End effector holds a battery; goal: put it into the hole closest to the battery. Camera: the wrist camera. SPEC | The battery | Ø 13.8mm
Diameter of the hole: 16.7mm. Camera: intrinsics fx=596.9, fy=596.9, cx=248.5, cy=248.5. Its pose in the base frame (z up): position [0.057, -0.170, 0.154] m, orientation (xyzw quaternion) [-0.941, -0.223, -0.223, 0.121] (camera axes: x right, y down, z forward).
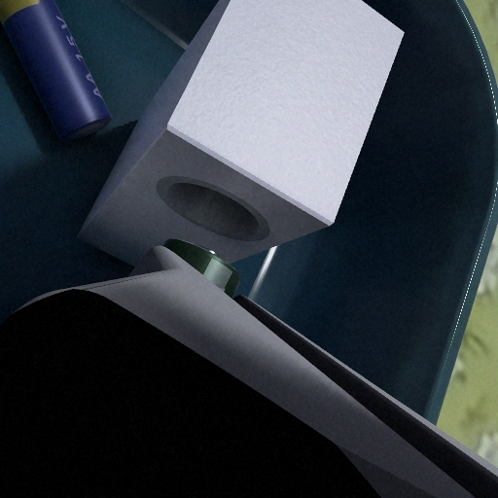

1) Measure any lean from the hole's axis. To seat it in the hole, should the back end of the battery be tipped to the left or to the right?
right
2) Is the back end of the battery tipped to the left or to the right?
left
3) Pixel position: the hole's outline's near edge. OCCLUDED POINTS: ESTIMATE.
(220, 192)
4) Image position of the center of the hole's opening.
(212, 210)
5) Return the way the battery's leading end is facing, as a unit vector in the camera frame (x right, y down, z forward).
[0.43, -0.86, 0.26]
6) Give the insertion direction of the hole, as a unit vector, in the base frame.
[0.00, 1.00, 0.00]
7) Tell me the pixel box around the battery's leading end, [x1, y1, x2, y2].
[174, 230, 243, 269]
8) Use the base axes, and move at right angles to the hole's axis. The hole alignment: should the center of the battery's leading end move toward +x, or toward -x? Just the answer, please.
-x
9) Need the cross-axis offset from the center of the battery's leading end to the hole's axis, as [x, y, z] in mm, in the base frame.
[-2.0, 0.0, -0.3]
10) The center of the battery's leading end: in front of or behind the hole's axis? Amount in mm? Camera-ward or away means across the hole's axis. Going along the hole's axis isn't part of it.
0 mm
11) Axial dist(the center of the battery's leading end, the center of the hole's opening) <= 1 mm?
no
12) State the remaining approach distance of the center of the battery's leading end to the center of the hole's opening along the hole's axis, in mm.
7 mm
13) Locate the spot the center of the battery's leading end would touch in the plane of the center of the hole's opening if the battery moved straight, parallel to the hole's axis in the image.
(223, 216)
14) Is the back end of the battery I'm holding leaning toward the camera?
No.
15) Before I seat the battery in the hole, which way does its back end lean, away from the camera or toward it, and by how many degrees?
Away from the camera, by 4 degrees.
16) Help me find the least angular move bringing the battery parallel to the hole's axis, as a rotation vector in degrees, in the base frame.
[-5, 0, 2]
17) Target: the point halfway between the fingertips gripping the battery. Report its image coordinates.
(181, 303)
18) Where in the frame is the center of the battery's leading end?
(208, 250)
